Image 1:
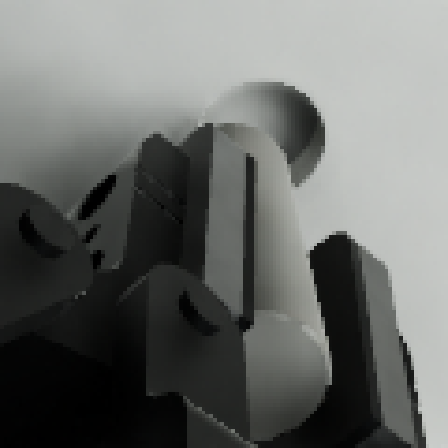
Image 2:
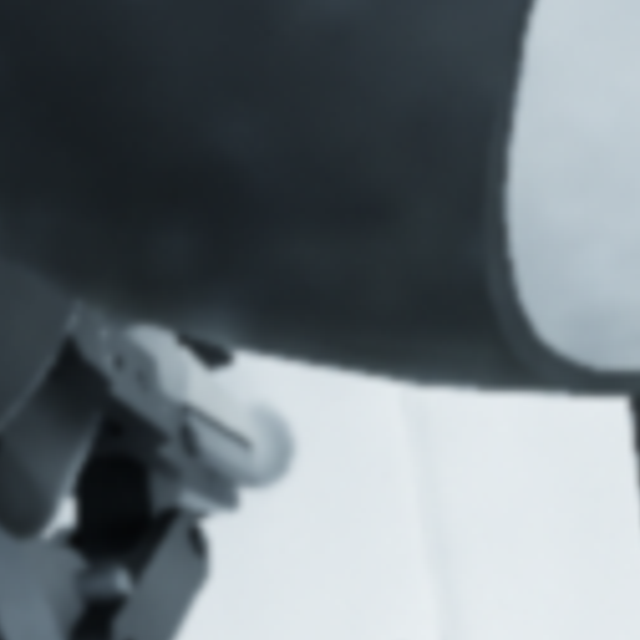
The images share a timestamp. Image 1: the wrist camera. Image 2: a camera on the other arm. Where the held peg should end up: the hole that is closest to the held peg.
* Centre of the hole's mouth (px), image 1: x=260, y=141
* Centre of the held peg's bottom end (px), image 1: x=229, y=177
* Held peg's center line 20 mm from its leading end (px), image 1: x=238, y=247
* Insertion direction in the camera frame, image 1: [-0.04, -0.41, 0.91]
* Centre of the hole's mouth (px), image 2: x=251, y=443
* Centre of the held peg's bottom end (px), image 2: x=220, y=439
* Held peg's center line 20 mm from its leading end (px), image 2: x=193, y=413
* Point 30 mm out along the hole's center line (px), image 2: x=215, y=406
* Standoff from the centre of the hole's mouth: 3.2 mm
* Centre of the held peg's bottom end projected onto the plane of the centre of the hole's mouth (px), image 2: x=223, y=442
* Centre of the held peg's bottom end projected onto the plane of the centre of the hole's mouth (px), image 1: x=227, y=167
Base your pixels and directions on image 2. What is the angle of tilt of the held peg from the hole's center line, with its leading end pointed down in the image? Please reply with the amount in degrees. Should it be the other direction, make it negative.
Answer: 0.5
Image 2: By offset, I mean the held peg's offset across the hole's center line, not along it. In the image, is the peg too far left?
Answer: Yes
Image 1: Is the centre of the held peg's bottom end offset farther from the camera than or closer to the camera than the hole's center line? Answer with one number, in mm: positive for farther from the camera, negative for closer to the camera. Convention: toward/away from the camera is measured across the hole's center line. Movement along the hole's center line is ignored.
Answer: 2.8
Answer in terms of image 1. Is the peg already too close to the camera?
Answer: No
